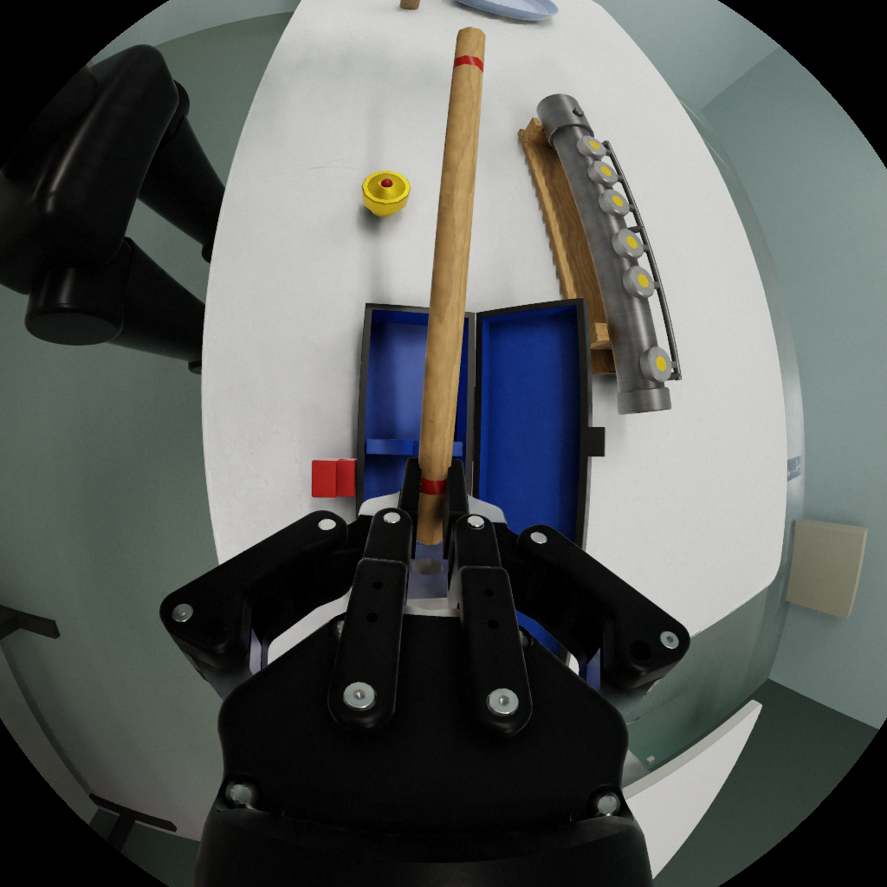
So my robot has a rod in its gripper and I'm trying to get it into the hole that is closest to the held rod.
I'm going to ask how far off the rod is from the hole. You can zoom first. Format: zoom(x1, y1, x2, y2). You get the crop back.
zoom(320, 450, 490, 620)
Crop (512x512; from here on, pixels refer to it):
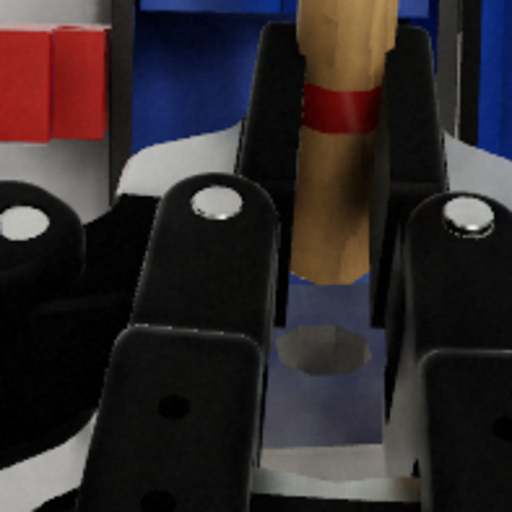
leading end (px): [327, 264]
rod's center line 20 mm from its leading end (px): [337, 135]
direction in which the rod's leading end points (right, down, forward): [-0.08, 0.96, 0.28]
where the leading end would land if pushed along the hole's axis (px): [323, 334]
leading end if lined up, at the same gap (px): [327, 279]

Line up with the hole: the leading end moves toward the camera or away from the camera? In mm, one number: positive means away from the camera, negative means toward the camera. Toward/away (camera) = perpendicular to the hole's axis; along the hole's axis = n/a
-4.2

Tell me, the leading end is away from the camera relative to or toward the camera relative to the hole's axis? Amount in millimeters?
4.2 mm away

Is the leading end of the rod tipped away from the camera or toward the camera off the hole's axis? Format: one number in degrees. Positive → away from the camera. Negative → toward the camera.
+4

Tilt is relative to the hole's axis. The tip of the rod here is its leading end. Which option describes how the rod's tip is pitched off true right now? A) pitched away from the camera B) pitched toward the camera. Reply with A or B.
A
